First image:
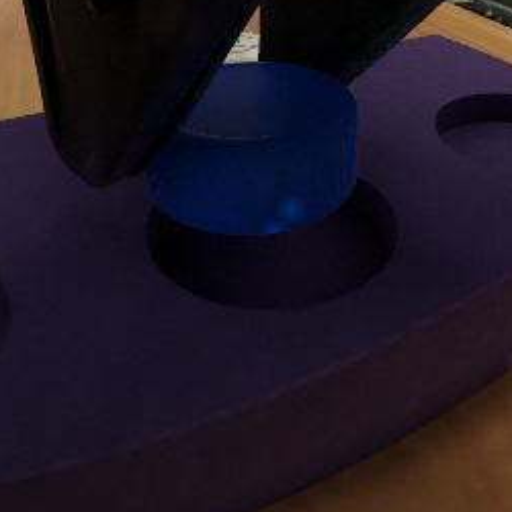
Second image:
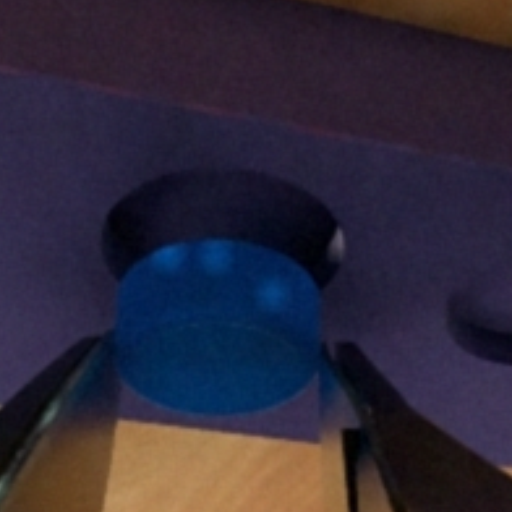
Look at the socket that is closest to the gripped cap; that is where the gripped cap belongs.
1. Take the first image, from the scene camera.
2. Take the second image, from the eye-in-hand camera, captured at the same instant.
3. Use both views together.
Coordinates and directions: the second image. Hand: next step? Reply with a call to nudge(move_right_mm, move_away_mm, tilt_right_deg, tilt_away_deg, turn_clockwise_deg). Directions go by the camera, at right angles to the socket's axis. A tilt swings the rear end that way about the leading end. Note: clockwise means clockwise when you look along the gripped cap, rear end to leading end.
nudge(0.3, -4.9, 0, 0, 0)
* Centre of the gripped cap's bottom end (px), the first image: [250, 171]
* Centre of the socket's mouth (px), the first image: [271, 220]
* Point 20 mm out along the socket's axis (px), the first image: [269, 93]
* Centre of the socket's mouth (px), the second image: [222, 252]
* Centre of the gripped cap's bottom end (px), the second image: [219, 303]
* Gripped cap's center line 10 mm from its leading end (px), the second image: [217, 359]
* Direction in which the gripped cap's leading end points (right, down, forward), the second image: [-0.02, -0.83, 0.56]
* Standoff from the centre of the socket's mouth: 6 mm
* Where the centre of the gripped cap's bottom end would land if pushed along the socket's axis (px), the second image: [220, 272]
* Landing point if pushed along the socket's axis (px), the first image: [252, 205]
